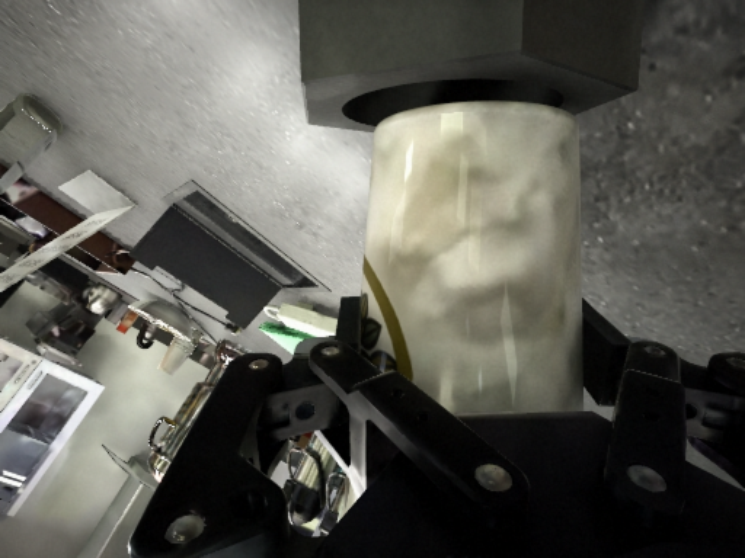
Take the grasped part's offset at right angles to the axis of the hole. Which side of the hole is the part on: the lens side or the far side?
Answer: the lens side
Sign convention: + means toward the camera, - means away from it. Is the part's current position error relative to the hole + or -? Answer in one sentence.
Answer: The error is +.
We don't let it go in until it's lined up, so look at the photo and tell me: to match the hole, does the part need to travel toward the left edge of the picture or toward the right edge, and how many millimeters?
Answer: Toward the left edge, 8.1 mm
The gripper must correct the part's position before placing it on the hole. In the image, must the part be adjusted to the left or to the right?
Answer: To the left
